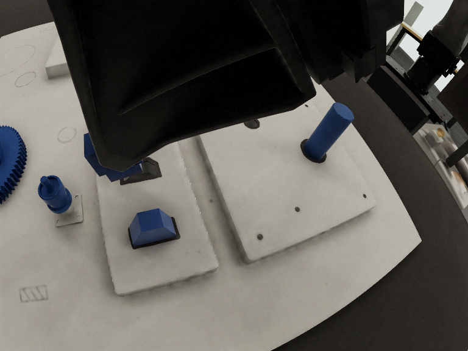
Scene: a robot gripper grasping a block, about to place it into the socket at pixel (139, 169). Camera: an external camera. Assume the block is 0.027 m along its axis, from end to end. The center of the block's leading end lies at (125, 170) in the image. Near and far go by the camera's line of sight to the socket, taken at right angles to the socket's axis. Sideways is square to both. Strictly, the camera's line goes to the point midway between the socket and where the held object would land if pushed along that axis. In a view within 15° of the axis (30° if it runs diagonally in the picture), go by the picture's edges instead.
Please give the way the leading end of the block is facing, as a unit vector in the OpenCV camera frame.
[-0.09, 0.48, 0.87]
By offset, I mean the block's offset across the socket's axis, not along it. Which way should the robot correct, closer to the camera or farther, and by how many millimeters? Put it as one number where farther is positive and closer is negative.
+7 mm
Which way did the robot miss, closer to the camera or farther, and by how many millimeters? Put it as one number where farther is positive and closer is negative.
-7 mm
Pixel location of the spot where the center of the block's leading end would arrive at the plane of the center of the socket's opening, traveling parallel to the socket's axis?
(129, 183)
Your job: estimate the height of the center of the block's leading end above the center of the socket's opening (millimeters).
13 mm
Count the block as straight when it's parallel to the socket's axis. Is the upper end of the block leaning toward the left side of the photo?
Yes
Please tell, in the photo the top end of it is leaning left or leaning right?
left
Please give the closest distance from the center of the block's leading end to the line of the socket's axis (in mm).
10 mm
